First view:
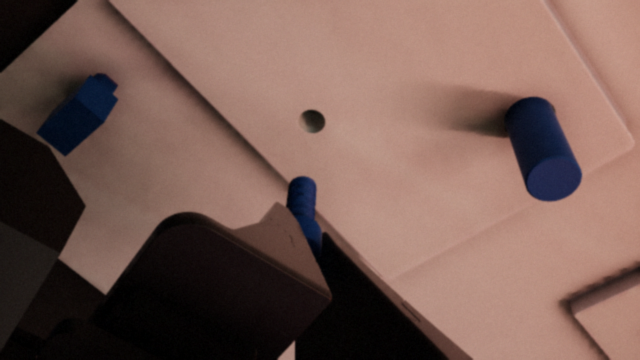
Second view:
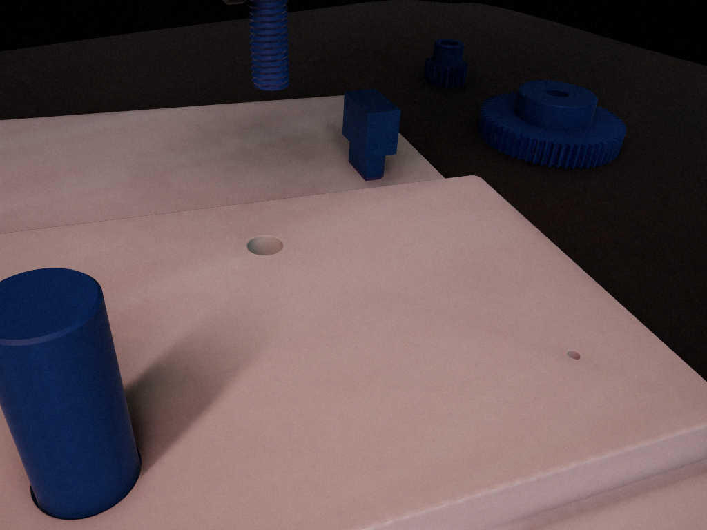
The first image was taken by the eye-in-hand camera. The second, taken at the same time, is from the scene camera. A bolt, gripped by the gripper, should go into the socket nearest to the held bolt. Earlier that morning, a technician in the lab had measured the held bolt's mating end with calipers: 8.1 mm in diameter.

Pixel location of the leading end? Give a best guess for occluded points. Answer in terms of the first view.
[302, 187]

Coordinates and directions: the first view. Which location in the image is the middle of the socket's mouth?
[311, 121]

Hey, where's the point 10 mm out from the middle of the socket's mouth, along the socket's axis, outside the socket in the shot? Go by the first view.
[309, 137]

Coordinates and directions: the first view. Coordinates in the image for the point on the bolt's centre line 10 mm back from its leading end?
[300, 208]

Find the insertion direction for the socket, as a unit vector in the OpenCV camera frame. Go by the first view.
[0.05, -0.57, 0.82]

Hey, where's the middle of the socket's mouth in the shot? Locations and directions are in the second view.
[265, 245]

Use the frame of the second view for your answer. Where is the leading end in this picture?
[271, 84]

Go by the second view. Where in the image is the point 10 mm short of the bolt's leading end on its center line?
[269, 36]

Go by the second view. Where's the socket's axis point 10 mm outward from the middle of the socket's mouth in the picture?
[264, 211]

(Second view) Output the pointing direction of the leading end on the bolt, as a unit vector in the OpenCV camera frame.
[-0.04, 0.81, 0.58]

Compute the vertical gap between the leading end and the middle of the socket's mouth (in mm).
42.4

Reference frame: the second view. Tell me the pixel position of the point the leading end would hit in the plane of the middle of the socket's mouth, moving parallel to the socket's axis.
[274, 247]

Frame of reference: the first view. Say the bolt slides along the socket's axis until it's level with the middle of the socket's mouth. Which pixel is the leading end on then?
[311, 115]

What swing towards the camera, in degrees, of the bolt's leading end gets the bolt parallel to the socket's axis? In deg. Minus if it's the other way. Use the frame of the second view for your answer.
0.3

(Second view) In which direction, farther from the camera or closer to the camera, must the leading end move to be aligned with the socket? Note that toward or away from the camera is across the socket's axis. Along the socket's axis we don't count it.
farther

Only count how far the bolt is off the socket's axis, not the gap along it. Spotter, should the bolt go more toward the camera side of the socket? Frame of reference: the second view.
No

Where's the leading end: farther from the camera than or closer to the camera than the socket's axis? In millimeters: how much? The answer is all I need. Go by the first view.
2.5 mm closer

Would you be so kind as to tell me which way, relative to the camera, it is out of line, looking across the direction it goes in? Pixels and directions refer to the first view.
Toward the camera
